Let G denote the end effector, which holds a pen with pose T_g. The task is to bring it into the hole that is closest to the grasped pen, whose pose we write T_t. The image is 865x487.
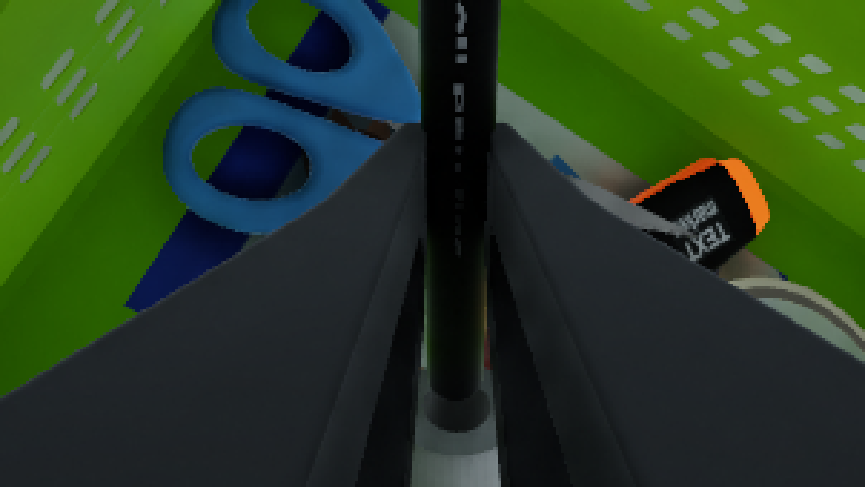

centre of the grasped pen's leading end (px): (454, 376)
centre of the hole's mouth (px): (456, 405)
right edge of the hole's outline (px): (490, 407)
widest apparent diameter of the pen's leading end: 57 px
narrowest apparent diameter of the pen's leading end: 53 px
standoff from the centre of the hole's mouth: 3.9 mm
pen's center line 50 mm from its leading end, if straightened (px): (464, 91)
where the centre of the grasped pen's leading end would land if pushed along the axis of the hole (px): (454, 396)

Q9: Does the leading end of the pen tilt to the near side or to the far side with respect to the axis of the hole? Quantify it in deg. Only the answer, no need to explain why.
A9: far side, 17.4°

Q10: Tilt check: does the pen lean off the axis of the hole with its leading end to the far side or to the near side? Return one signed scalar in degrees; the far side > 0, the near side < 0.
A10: 17.4

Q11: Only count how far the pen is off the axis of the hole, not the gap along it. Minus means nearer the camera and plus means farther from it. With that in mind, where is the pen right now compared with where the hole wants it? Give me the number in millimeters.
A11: +2.0 mm

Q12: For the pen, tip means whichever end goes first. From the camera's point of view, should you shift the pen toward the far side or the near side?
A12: The near side
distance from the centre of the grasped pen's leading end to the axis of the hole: 2.1 mm
